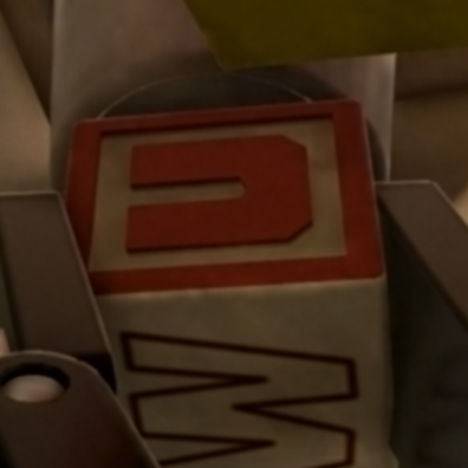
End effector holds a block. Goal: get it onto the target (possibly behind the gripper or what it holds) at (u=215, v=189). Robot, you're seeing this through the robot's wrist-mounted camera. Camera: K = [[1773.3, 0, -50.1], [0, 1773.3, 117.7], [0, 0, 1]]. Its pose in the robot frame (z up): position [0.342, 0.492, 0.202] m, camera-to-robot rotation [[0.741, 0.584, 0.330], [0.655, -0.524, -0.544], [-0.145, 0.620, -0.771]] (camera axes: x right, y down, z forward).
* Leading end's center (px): [228, 222]
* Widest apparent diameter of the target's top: 341 px
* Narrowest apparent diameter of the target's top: 255 px
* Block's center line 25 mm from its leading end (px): [231, 375]
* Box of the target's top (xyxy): [48, 54, 389, 310]
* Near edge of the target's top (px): [220, 53]
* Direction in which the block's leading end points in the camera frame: [0.12, -0.54, 0.83]
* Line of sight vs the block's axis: 36 degrees
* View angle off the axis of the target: 41 degrees
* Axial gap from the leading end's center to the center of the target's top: 5.7 mm
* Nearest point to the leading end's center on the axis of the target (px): [213, 223]
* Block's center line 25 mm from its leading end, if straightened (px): [222, 393]
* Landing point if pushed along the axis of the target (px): [229, 188]
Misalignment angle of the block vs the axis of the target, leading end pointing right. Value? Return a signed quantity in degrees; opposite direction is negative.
-2
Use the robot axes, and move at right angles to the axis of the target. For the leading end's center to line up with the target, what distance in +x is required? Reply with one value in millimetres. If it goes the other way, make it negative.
-0.8
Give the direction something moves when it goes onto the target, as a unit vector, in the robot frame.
[0.00, 0.00, -1.00]
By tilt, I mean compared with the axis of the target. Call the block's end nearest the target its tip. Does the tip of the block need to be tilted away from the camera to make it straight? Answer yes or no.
no
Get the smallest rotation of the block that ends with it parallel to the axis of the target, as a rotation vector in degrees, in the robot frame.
[5, 3, 0]
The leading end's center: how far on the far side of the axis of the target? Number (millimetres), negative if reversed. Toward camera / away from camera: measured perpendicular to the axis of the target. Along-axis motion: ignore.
-0.3
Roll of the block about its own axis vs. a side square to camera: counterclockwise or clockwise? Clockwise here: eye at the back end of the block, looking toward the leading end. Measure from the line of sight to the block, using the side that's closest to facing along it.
Counterclockwise
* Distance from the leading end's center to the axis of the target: 1.6 mm
